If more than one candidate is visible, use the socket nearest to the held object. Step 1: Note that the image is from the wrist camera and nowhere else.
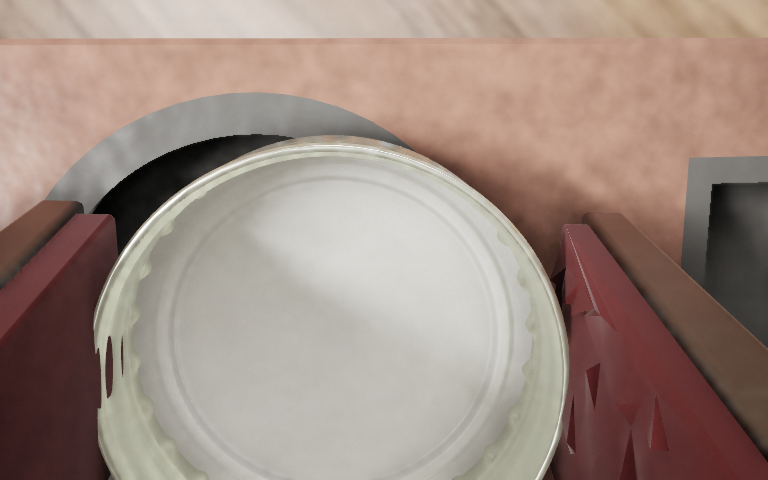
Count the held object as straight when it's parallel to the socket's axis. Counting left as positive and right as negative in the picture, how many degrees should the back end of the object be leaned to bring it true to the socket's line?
-6°
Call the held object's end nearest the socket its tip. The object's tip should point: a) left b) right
a
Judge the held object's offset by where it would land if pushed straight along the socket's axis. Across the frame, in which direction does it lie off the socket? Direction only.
right
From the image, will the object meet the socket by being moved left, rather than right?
Yes
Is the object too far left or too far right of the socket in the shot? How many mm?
Right, 7.2 mm
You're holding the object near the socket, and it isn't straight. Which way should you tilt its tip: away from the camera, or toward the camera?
toward
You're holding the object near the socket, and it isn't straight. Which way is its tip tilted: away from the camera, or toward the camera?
away
